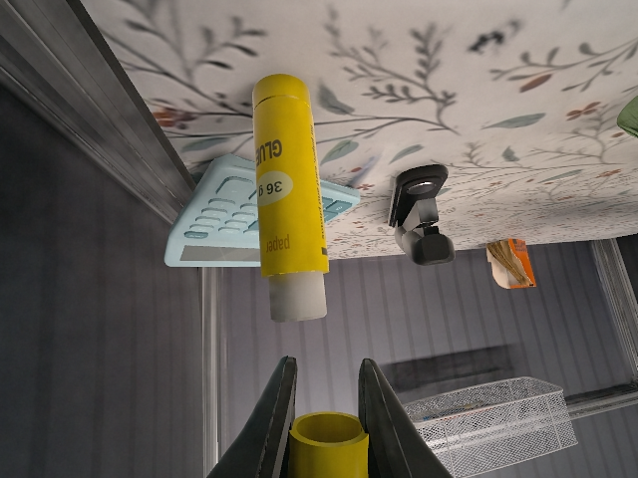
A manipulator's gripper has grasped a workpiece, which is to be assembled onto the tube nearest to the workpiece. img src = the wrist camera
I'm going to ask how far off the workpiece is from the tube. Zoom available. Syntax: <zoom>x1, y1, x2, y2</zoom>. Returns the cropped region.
<zoom>210, 230, 450, 470</zoom>
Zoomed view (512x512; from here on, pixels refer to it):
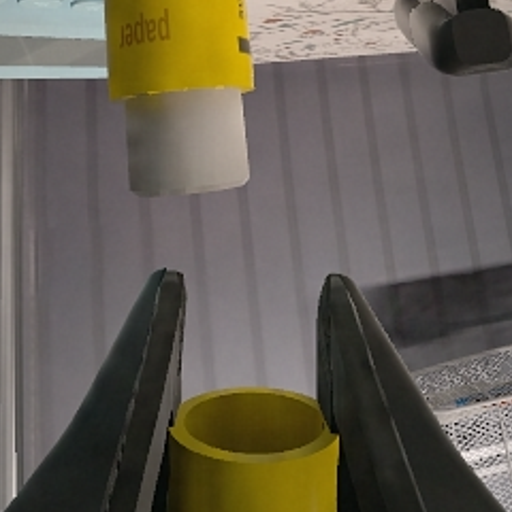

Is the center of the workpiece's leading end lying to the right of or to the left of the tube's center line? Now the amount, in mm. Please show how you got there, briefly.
Leading end at (254,419), tube at (190,189)
Gap along the axis ≈ 34.2 mm
Pushed straight on, it lands at (231,185)
Its miss has a component of 41.0 px to the right
Scale that way ≈ 6.13 px/mm
Offset = 41.0 / 6.13 = 6.7 mm
Final answer: Right, 6.7 mm
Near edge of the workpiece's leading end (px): (262,463)
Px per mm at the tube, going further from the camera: 0.5
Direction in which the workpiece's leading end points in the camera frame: [0.00, -0.97, 0.25]
